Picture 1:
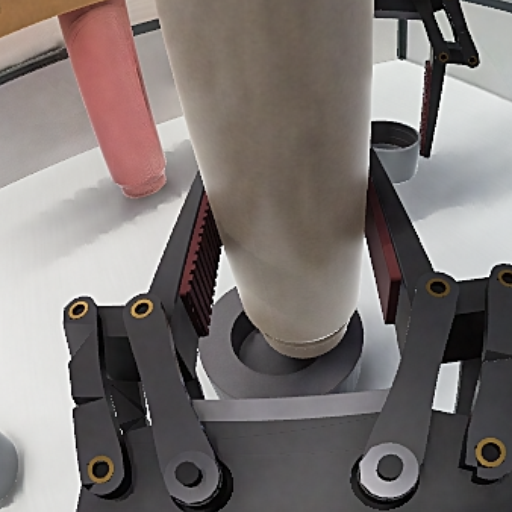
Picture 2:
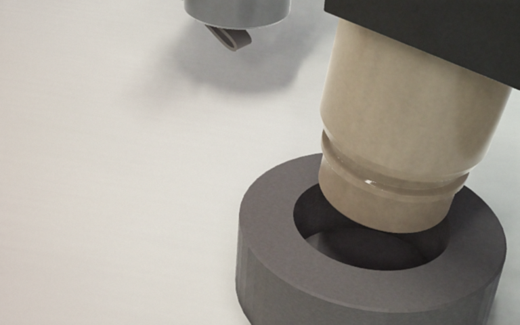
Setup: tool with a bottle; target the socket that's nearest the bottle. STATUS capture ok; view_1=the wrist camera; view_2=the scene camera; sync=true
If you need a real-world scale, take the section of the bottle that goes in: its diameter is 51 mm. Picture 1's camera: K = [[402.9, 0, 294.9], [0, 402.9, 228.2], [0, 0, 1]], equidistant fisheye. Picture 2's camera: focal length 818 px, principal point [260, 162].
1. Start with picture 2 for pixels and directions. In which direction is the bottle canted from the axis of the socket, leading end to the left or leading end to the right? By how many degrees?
left, 6°
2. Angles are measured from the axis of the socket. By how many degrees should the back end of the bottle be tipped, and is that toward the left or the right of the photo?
6°, toward the left.
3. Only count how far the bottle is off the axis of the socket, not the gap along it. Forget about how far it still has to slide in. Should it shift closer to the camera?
Yes
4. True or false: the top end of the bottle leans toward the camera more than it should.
True
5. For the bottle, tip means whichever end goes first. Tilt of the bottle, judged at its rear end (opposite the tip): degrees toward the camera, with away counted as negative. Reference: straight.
4°
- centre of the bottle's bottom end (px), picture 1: [304, 319]
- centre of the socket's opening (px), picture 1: [279, 332]
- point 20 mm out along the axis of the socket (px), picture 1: [275, 309]
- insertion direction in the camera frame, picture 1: [0.07, 0.76, 0.64]
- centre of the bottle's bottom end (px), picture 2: [383, 188]
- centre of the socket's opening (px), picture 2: [371, 219]
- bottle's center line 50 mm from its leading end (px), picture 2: [421, 66]
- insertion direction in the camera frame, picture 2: [-0.06, 0.84, 0.53]
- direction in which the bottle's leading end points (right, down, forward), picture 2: [-0.14, 0.79, 0.60]
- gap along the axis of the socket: 4.1 mm
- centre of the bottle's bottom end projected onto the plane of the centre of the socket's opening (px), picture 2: [382, 197]
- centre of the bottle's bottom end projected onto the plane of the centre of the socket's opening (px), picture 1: [304, 323]
